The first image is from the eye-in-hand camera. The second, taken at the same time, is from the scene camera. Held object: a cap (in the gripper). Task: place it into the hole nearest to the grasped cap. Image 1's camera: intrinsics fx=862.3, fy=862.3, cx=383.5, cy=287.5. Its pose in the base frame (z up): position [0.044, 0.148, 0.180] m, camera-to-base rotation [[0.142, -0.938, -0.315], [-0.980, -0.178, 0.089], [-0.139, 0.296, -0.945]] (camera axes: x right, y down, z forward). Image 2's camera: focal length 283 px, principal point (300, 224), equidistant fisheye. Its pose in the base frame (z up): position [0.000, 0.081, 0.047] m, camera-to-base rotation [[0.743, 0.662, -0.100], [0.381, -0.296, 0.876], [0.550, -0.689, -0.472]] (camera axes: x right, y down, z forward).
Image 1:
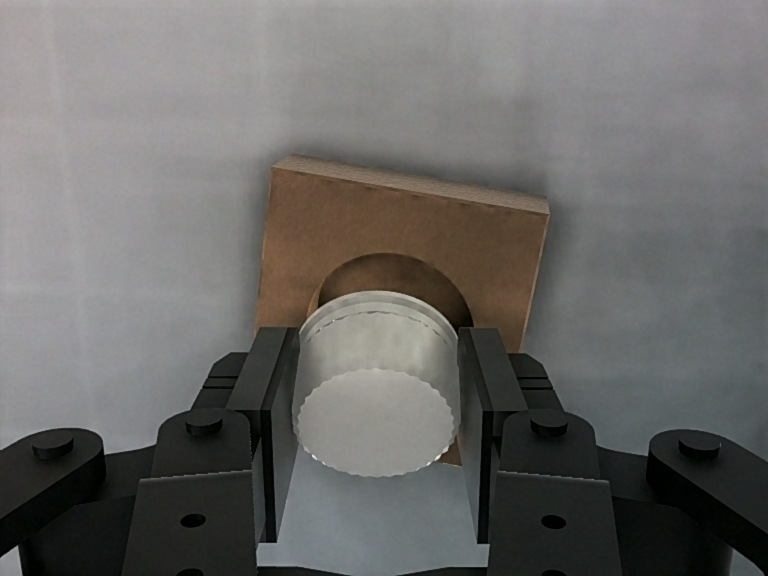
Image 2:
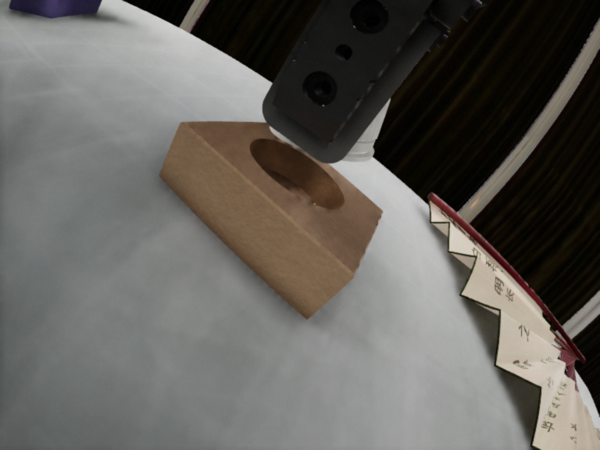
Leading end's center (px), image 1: (378, 358)
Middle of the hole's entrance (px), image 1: (389, 334)
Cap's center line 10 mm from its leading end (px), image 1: (377, 393)
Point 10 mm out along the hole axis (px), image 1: (382, 352)
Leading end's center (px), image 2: (322, 137)
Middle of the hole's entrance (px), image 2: (299, 170)
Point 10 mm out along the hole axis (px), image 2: (318, 144)
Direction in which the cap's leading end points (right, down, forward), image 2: [-0.25, 0.79, 0.57]
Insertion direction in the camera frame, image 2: [-0.55, 0.69, 0.47]
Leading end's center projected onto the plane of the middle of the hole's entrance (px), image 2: (299, 169)
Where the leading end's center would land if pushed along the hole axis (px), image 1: (387, 335)

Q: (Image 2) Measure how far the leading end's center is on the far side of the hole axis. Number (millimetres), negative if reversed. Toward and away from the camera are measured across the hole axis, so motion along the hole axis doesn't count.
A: 0.5

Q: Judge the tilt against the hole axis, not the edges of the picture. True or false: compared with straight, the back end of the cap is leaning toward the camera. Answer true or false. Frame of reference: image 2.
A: true
